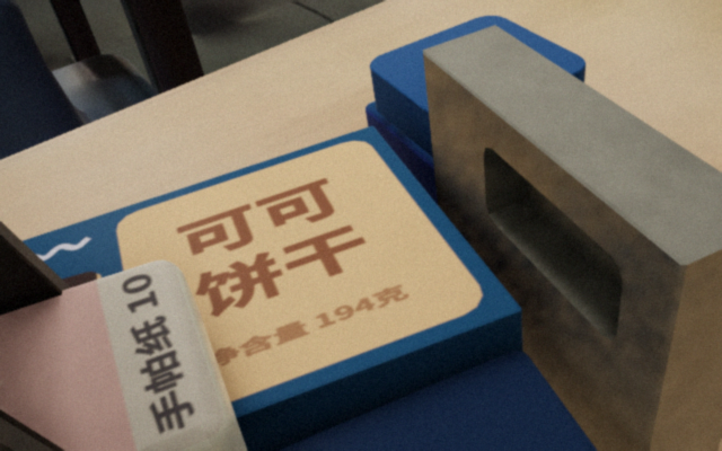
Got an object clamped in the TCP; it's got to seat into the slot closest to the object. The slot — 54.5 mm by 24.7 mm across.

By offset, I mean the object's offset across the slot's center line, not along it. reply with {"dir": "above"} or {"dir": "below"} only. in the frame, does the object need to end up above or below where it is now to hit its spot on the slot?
{"dir": "below"}
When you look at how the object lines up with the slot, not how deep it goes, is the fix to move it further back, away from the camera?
No
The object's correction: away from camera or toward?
Toward the camera.
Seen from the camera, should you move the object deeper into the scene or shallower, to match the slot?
Shallower
